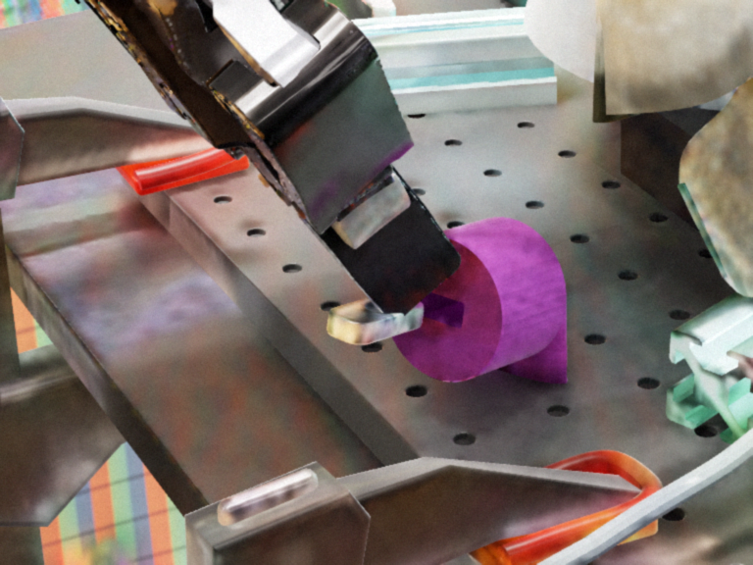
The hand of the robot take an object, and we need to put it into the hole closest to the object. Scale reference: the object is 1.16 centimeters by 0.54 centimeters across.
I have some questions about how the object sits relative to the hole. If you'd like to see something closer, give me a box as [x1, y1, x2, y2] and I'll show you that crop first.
[330, 220, 520, 410]
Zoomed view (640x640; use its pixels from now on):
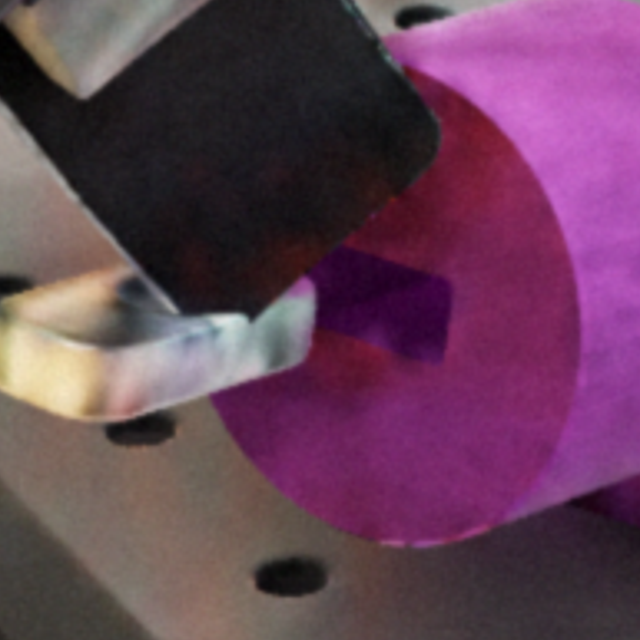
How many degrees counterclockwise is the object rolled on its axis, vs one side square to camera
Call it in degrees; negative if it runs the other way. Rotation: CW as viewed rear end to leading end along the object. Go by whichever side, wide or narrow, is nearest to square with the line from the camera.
-31.5
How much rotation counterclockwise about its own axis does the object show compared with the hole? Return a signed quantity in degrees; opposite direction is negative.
-2.0
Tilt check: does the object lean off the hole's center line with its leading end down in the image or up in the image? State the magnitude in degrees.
Down, 0.4 degrees
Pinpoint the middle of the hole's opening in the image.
(375, 301)
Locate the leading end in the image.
(270, 296)
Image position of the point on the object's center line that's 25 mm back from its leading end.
(39, 366)
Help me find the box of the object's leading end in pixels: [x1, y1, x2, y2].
[209, 238, 331, 354]
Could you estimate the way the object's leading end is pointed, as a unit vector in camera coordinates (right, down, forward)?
[0.62, -0.18, 0.76]
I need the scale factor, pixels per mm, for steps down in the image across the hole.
14.2
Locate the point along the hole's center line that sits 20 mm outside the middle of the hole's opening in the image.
(201, 357)
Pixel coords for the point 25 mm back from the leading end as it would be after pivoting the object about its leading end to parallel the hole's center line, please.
(42, 368)
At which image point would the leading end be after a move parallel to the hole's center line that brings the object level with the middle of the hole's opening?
(371, 264)
